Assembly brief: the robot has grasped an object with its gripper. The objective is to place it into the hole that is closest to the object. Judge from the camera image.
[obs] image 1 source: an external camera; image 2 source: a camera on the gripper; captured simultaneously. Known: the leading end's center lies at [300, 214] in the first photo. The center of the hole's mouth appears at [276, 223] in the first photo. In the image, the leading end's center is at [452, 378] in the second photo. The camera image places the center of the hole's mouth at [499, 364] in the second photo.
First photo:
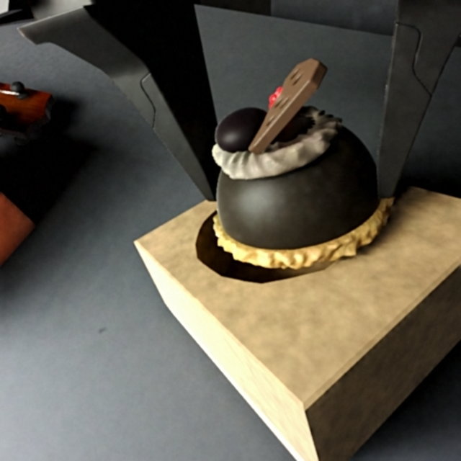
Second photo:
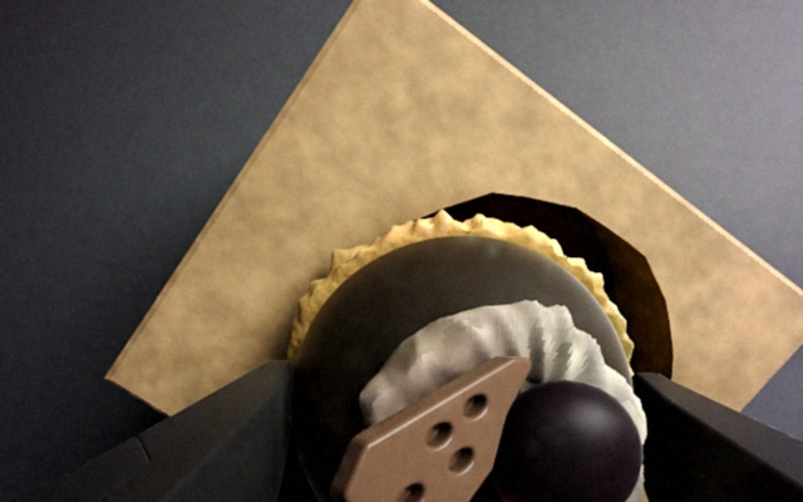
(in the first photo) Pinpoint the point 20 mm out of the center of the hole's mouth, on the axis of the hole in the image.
[266, 178]

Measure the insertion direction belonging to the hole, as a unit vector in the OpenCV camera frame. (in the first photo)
[0.26, 0.80, 0.54]

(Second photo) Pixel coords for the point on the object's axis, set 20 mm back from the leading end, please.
[464, 431]

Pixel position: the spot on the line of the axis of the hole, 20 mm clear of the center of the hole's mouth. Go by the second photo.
[520, 415]

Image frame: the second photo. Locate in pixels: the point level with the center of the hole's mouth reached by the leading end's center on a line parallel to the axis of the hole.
[451, 372]

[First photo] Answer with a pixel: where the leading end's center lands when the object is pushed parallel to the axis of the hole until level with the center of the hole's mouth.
[301, 220]

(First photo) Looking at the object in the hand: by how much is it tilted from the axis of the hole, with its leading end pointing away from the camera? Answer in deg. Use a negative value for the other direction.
1

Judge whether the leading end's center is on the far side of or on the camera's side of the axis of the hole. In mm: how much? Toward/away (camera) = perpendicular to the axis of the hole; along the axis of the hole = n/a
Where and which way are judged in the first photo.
1 mm to the camera's side

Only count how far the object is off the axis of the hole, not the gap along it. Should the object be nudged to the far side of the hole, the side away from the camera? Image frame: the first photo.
Yes
